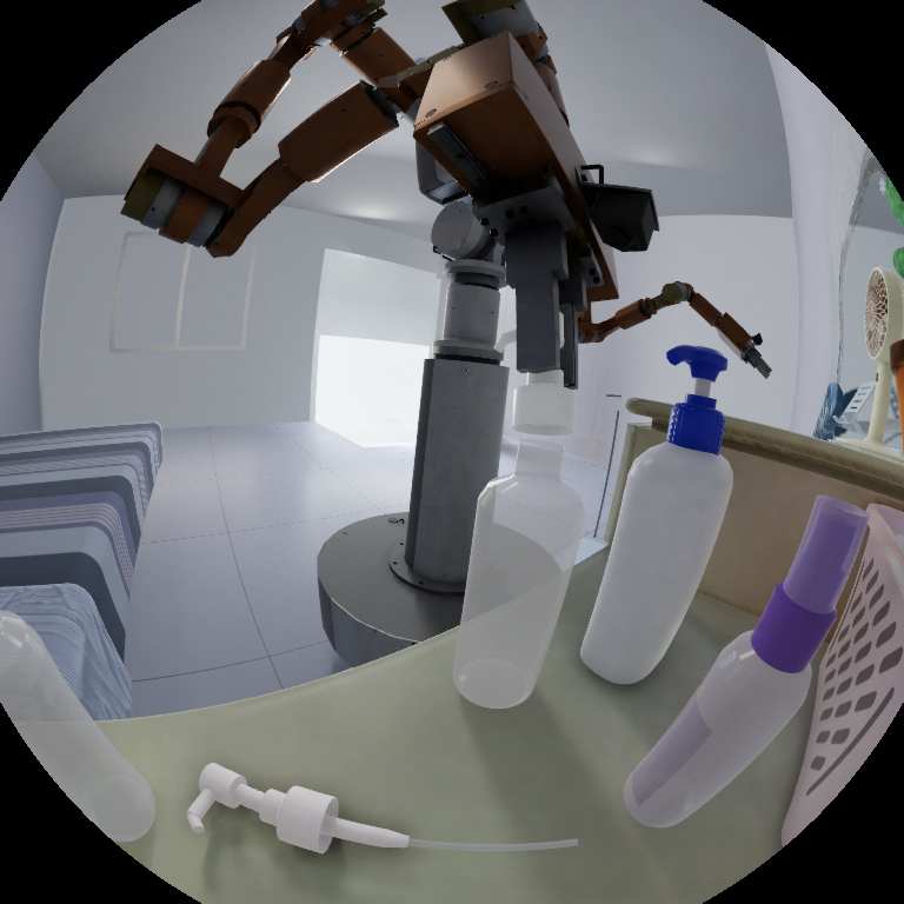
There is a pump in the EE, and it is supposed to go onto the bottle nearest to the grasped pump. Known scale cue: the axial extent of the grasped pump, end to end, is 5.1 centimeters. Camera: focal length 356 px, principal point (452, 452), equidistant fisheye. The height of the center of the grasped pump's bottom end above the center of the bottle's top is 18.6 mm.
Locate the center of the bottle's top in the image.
(537, 476)
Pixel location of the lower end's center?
(543, 431)
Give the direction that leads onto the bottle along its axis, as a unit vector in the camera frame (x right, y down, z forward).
[-0.10, 0.97, 0.22]
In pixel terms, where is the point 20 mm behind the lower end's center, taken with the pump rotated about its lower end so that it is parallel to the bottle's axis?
(550, 380)
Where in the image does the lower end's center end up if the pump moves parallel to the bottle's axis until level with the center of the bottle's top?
(536, 476)
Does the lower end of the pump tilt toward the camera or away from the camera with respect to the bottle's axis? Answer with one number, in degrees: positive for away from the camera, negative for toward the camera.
-19
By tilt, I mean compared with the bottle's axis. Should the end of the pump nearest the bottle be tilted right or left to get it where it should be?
left
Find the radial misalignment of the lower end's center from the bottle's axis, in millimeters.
1 mm
